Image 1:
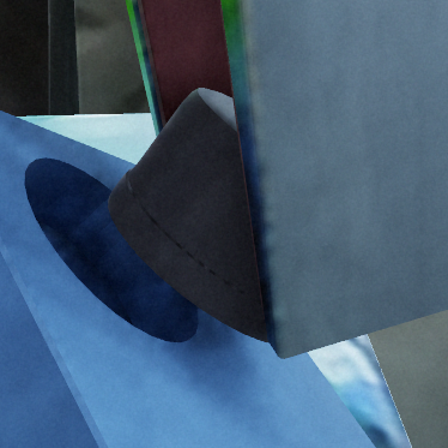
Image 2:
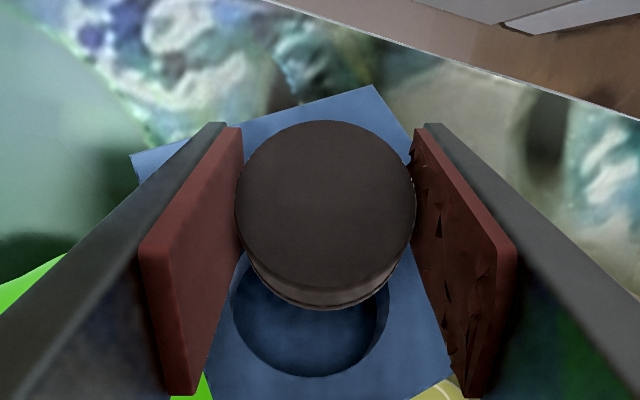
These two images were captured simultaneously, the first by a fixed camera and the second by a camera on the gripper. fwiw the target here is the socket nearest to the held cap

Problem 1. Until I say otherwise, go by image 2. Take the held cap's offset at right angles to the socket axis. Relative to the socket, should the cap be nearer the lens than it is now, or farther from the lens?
Nearer

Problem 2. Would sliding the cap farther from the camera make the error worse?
Yes

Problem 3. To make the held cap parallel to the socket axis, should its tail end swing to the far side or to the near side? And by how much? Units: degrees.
9.2 deg to the far side

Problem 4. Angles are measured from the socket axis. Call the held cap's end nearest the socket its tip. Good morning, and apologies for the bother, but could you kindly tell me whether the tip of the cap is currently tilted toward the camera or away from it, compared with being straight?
Away

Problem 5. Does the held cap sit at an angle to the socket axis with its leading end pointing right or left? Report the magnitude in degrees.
4.3 deg right

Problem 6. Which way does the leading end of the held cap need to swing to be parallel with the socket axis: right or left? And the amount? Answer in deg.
4.3 deg left
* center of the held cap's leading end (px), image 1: (202, 262)
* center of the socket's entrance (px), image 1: (114, 244)
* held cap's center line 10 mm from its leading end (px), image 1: (247, 209)
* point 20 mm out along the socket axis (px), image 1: (220, 149)
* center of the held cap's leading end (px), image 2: (324, 231)
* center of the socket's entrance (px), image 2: (311, 291)
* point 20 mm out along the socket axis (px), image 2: (322, 255)
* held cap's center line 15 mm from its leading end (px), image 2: (324, 206)
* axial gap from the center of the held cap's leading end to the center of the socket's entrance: 6.3 mm
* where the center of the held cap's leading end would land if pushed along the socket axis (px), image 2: (320, 243)
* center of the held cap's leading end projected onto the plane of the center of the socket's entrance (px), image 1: (170, 288)

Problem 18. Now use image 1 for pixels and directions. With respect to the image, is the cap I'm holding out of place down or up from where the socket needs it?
down

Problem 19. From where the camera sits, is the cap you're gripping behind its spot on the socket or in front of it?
Behind
